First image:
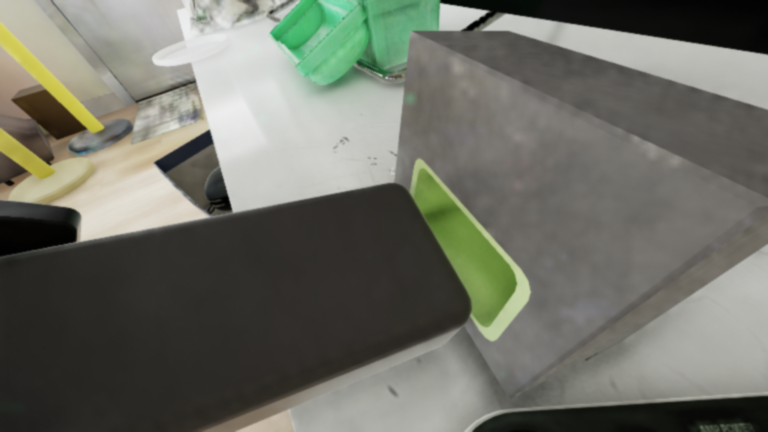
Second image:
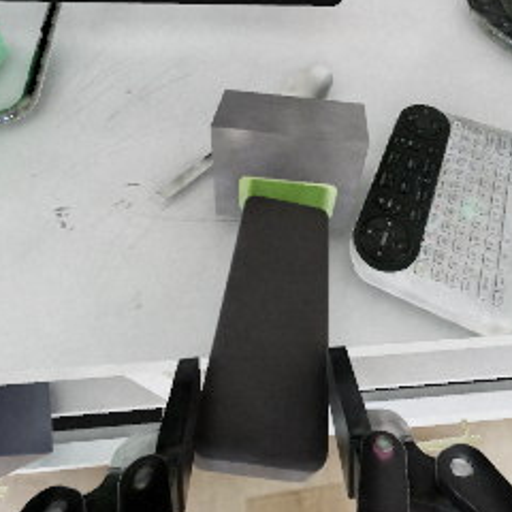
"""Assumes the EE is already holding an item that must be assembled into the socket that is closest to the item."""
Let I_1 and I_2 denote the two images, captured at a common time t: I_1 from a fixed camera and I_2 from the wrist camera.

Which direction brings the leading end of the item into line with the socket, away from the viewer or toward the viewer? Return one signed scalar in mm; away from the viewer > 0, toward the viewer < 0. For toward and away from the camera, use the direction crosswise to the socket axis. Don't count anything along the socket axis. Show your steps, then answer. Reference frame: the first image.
The first image: leading end at (428, 254), socket at (449, 240)
The second image: leading end at (284, 212), socket at (286, 198)
Let g be the gap along the axis, d the offset away from the first image's camera, and s the offset downward in the first image
s ≈ 2.3 mm
In the first image it looks 7.0 mm out along the axis: 0.87 g + 0.5 d - 0.01 s = 7.0
In the second image it looks -0.3 mm across the axis (right is positive): -0.56 d + 0.83 s = -0.3
Solving: g = 5.8 mm, d = 3.9 mm
Answer: -3.9
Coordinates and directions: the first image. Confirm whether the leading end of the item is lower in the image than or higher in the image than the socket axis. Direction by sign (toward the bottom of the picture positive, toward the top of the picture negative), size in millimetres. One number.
2.3
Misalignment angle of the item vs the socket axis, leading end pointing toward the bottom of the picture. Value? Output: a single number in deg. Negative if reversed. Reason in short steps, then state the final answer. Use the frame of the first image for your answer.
Leading end at (428, 254)
50 mm back along its center line: (246, 308)
If it were straight, that would be at (246, 308)
The difference has a component of 0.4 px toward the bottom of the picture
At about 4.25 px/mm, that's 0.4 / 4.25 = 0.1 mm
Its back end leans asin(0.1 / 50) = 0° that way
Answer: 0
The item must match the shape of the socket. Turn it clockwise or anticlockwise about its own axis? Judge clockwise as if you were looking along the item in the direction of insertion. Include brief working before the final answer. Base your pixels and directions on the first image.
Across its leading end, its midline runs from (401, 204) to (464, 321)
Matched to the socket, that would run from (400, 210) to (468, 316)
So it's rolled about 8° clockwise
Answer: anticlockwise
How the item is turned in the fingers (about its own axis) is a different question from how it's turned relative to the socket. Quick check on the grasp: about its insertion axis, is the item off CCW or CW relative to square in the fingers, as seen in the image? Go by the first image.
CW
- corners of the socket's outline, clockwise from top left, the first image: (419, 162), (522, 280), (485, 333), (410, 219)
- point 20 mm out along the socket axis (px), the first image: (386, 258)
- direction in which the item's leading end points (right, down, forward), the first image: [0.93, -0.21, 0.30]
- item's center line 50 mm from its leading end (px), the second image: (274, 299)
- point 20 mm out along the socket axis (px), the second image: (283, 228)
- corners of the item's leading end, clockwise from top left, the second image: (251, 191), (326, 206), (316, 231), (245, 217)
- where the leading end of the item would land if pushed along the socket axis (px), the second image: (285, 204)
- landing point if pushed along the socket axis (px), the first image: (445, 250)
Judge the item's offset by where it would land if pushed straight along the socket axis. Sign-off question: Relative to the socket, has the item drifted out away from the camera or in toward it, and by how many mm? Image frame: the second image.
Out away from the camera, 4.6 mm
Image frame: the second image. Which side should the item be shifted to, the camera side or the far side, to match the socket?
The camera side, 4.6 mm.
